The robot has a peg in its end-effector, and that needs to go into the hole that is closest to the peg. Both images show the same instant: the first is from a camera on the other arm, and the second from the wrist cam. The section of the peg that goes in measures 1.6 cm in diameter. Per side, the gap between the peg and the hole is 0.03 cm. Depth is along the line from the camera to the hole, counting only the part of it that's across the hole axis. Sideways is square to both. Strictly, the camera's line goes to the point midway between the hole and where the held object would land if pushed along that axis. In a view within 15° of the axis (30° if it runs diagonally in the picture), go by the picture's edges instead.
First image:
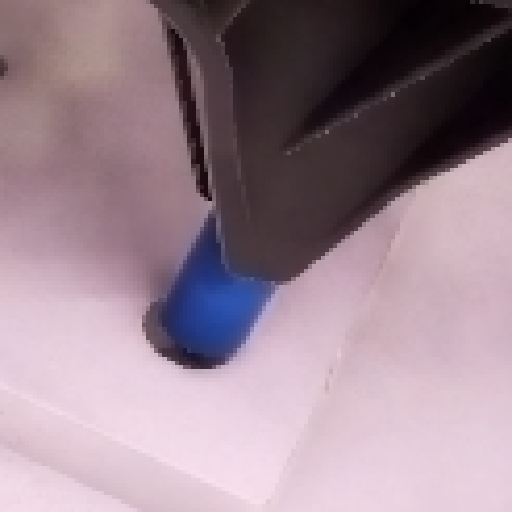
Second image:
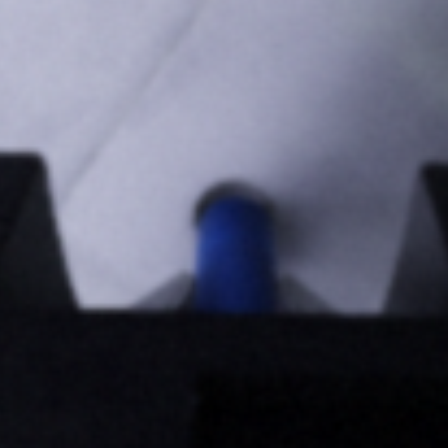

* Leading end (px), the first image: [202, 323]
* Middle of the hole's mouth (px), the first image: [190, 332]
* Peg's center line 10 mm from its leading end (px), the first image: [224, 284]
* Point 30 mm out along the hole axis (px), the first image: [258, 212]
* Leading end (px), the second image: [236, 232]
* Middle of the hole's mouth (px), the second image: [234, 219]
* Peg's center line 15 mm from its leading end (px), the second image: [235, 280]
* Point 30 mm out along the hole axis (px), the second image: [230, 322]
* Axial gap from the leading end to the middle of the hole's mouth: 2 mm
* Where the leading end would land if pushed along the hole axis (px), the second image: [236, 227]
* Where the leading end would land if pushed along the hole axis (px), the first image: [198, 330]

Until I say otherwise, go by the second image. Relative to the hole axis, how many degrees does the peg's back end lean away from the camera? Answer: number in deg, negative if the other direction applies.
0

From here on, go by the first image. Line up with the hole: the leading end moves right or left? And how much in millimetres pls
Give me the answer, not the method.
1 mm left

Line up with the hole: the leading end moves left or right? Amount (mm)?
1 mm left

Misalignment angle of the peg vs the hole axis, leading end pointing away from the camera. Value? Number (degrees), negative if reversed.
0
